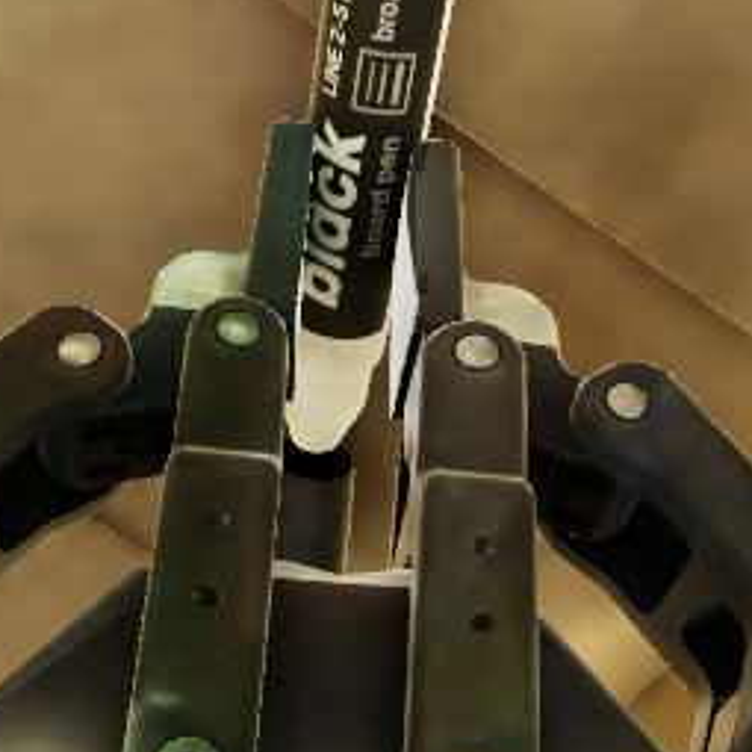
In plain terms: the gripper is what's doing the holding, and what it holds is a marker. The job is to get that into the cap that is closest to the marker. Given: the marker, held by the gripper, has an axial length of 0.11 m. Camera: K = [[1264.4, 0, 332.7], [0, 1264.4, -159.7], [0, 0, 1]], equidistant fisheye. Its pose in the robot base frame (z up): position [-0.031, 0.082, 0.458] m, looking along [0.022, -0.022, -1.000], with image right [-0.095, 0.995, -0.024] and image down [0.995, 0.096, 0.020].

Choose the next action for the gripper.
Tilt the marker's tail end 14° away from the viewer, pivoting on its leading end. Move the marker 0.002 m away from the viewer. Then slide it straight in.

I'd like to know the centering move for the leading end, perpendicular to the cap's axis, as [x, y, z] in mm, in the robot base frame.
[0.0, 0.1, -2.0]

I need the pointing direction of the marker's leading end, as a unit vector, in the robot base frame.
[0.97, -0.04, -0.23]

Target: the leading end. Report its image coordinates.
[315, 436]

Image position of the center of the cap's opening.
[311, 460]

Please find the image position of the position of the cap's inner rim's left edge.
[269, 453]

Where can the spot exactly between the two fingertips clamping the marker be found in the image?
[357, 177]

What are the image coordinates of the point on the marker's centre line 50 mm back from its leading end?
[356, 194]

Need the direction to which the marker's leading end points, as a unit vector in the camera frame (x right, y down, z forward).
[-0.13, 0.96, 0.25]

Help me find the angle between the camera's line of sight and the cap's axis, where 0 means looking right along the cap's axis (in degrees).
61°

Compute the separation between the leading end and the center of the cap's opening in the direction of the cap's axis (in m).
0.006 m

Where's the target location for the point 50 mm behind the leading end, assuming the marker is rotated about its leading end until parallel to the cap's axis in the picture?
[360, 164]

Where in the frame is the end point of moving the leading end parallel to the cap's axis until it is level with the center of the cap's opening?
[310, 465]
